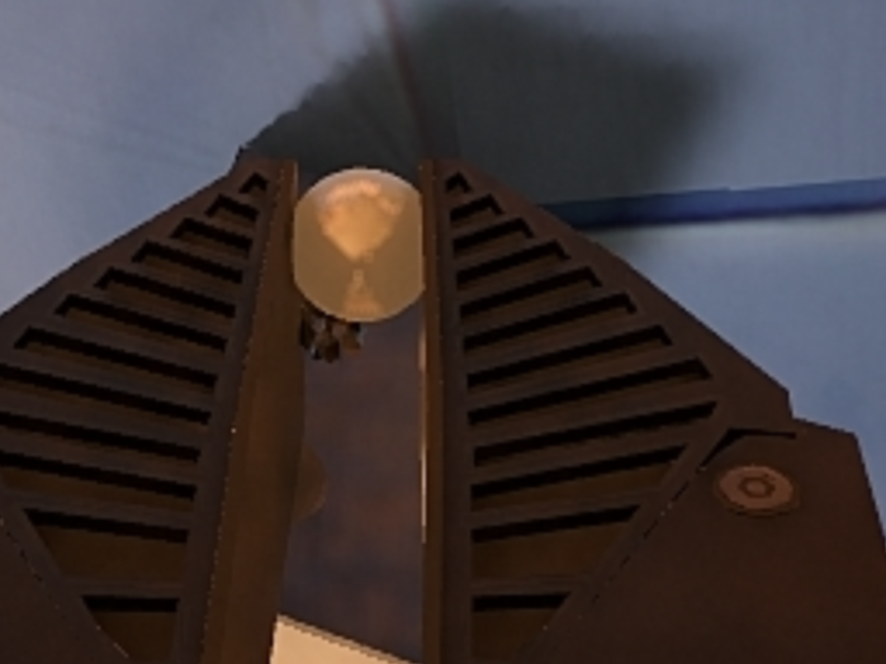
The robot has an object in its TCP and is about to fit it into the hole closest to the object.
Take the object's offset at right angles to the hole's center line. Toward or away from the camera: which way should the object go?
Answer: Away from the camera
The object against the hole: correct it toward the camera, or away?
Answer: away
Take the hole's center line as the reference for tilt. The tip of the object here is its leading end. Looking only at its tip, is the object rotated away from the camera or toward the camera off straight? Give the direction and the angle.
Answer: Away from the camera, 4.8°
